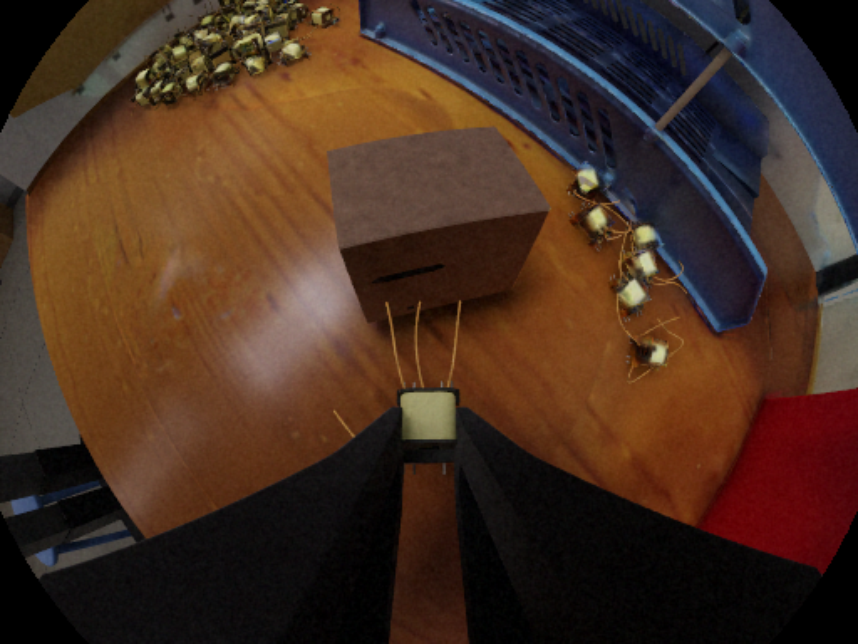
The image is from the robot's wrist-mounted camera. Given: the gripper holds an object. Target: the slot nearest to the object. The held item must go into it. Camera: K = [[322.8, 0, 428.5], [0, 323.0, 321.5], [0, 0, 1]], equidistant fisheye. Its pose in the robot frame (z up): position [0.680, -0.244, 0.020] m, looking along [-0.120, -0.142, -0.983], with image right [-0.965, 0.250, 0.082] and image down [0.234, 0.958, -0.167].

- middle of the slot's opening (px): (408, 273)
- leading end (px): (423, 301)
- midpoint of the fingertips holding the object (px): (429, 428)
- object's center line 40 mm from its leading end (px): (424, 437)
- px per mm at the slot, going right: 3.2
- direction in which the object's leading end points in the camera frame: [-0.01, -0.85, 0.52]
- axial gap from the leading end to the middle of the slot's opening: 10.7 mm
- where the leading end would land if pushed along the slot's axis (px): (414, 272)
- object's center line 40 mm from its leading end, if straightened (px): (462, 434)
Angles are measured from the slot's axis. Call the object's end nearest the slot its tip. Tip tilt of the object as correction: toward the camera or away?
As correction, the tip should be tilted 10° toward the camera.
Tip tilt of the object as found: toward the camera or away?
As found, the tip is tilted 10° away from the camera.
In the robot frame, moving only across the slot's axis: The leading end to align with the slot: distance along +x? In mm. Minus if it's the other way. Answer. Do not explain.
2.0
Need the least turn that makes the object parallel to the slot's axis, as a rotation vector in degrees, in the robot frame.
[-8, -4, 14]
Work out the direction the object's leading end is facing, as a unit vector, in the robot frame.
[-0.25, -0.89, -0.37]
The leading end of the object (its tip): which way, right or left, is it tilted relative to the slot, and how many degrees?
Right, 13°
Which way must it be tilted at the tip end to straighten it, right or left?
left
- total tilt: 17°
